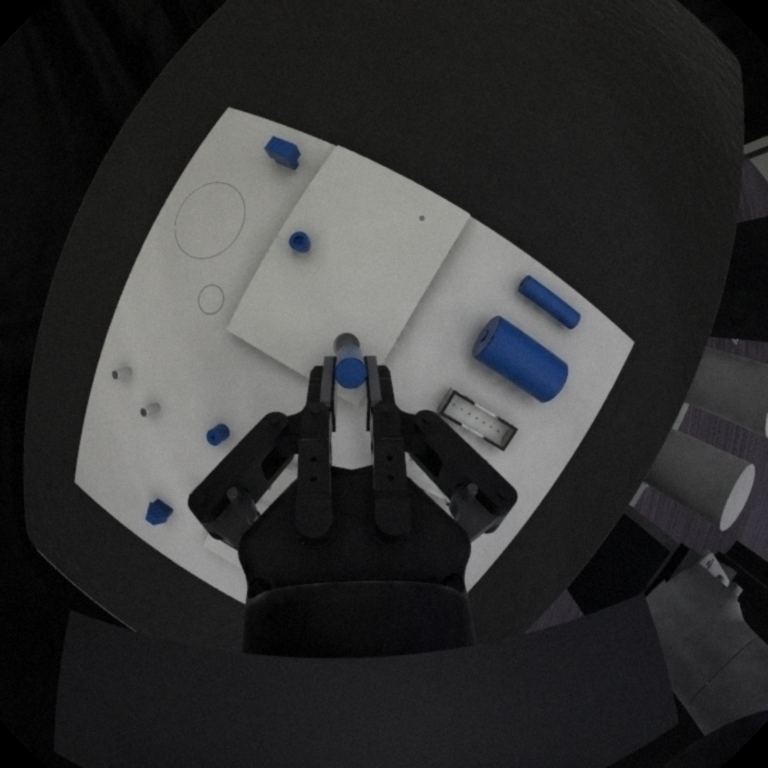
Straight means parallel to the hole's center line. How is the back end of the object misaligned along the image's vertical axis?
Tilted down

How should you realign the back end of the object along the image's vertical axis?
Tilt it up

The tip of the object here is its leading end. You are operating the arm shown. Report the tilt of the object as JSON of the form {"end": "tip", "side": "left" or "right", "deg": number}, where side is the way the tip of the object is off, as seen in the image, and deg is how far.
{"end": "tip", "side": "left", "deg": 6}

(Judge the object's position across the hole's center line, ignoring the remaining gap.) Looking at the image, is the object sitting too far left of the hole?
No

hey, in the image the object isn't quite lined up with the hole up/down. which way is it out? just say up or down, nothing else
down
